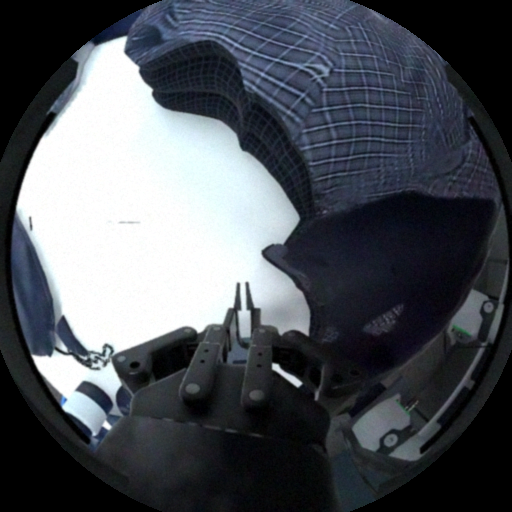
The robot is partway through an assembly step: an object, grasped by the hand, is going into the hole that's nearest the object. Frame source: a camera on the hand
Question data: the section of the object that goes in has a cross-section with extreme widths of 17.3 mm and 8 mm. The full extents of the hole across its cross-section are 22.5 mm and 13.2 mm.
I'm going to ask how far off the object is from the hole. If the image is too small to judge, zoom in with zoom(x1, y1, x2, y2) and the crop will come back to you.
zoom(190, 290, 320, 420)
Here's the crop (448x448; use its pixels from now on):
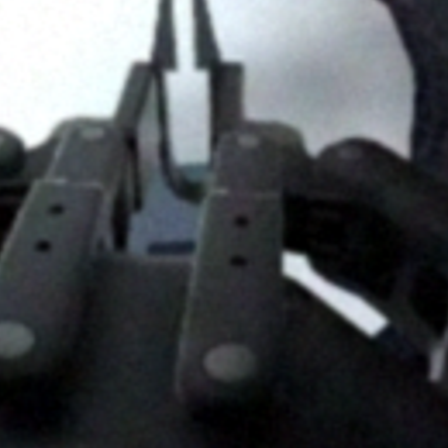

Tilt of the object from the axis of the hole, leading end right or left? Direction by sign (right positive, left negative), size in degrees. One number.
+0.9

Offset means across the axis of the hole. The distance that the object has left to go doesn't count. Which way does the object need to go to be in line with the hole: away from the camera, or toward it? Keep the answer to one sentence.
It needs to go away from the camera.

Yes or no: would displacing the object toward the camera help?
No

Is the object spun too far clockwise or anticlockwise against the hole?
clockwise

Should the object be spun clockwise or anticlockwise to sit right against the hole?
anticlockwise

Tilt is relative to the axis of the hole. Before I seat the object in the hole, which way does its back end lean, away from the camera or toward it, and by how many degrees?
Toward the camera, by 15.2 degrees.

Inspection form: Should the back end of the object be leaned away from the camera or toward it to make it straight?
The back end should be leaned 15.2° away from the camera.

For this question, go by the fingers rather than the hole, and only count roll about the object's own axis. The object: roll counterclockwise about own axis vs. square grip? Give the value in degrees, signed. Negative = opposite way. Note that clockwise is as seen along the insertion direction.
-1.5

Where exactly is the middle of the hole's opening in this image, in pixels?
(182, 253)

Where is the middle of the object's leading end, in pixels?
(194, 196)

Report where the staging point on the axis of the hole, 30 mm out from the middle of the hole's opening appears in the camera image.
(177, 178)

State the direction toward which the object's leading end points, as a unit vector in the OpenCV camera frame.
[0.01, 0.92, 0.39]

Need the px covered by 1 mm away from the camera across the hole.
2.0

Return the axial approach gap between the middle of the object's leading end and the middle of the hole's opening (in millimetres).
25.3 mm

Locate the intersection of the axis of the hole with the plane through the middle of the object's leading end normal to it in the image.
(178, 190)

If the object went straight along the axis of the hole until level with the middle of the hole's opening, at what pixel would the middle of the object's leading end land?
(197, 259)
